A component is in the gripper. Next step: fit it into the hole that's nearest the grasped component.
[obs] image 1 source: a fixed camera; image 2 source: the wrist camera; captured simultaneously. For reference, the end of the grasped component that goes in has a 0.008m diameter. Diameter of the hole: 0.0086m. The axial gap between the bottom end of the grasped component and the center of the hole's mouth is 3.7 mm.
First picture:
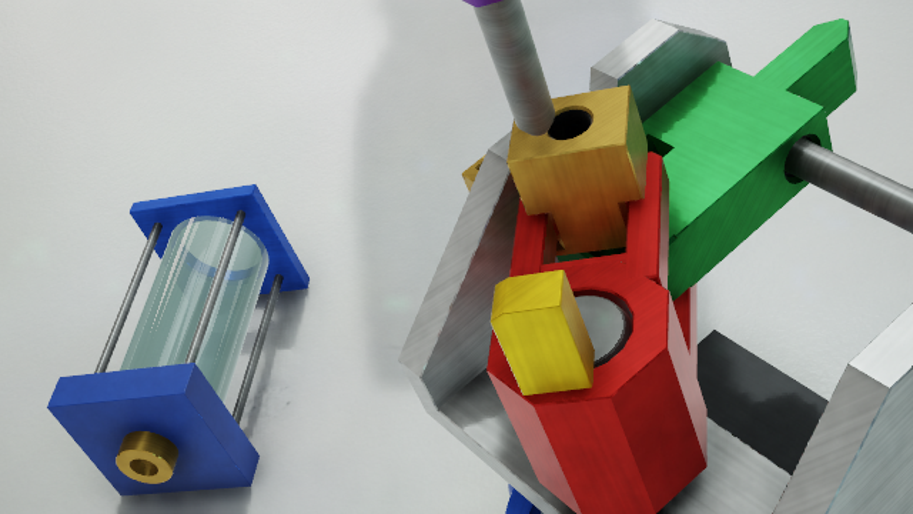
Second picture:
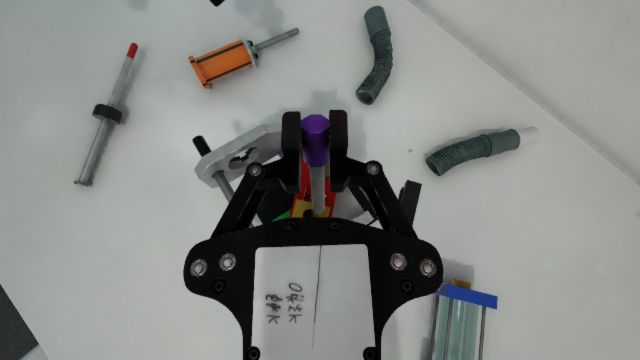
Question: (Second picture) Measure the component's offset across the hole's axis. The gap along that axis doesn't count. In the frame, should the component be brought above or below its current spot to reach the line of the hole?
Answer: Below

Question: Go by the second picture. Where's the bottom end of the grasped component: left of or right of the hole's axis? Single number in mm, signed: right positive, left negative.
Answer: 5.6

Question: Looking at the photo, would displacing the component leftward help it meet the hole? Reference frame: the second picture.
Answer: Yes

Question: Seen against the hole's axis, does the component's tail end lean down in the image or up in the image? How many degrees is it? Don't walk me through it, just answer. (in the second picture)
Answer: 22.0 deg up
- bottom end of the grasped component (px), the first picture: (537, 125)
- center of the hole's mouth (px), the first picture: (568, 122)
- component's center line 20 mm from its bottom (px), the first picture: (520, 73)
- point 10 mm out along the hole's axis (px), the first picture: (555, 84)
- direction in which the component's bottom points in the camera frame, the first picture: [0.21, 0.39, 0.90]
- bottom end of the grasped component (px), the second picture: (318, 211)
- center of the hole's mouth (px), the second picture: (310, 215)
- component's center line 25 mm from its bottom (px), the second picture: (317, 188)
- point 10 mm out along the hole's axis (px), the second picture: (310, 213)
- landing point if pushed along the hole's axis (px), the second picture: (318, 212)
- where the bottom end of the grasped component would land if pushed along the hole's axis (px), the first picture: (543, 139)
